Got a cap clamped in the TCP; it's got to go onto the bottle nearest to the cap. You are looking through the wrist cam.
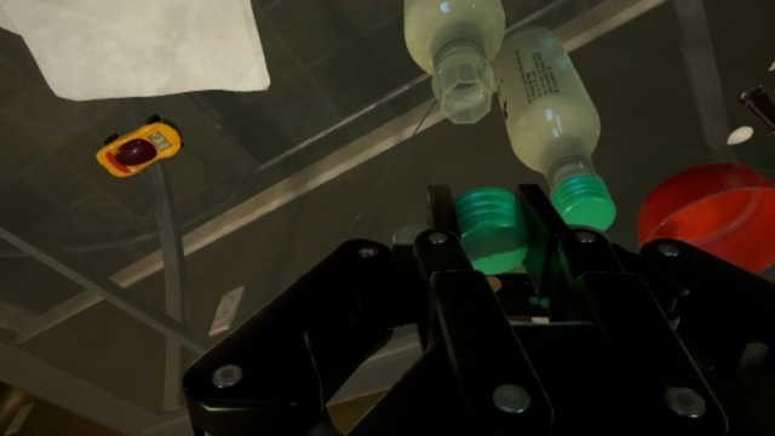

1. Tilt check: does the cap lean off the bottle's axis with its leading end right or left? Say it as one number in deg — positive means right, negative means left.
0
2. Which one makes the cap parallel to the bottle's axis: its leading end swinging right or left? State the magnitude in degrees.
0°
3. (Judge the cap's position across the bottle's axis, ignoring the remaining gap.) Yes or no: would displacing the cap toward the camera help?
Yes
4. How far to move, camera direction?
17.7 mm toward the camera.
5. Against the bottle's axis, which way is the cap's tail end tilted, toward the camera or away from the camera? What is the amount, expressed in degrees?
1° away
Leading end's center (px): x=482, y=213
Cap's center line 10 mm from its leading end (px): x=486, y=235
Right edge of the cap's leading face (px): x=521, y=207
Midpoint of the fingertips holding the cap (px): x=480, y=209
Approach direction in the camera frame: [0.03, -0.69, 0.72]
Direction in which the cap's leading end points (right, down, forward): [0.02, -0.71, 0.71]
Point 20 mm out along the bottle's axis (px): x=471, y=132
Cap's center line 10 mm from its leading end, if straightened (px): x=486, y=234
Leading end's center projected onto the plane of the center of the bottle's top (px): x=471, y=140
